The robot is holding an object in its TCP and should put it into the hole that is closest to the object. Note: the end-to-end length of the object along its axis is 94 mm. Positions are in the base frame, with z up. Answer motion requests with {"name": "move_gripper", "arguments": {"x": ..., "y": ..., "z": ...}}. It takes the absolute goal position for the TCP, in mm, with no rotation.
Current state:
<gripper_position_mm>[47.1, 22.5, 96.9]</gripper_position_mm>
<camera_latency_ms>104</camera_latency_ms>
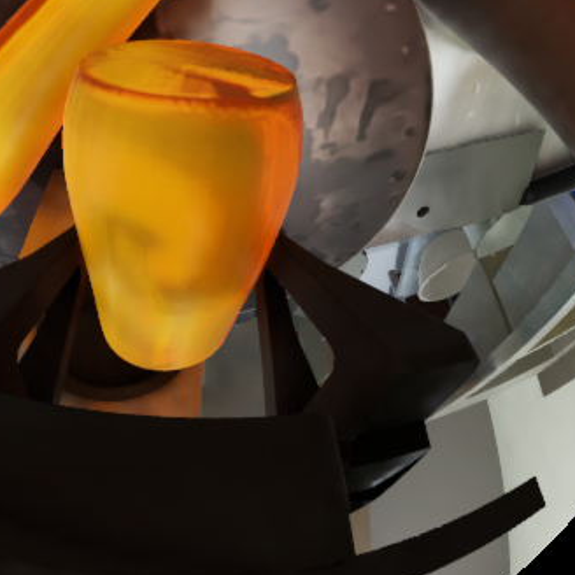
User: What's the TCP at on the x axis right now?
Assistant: 47.1
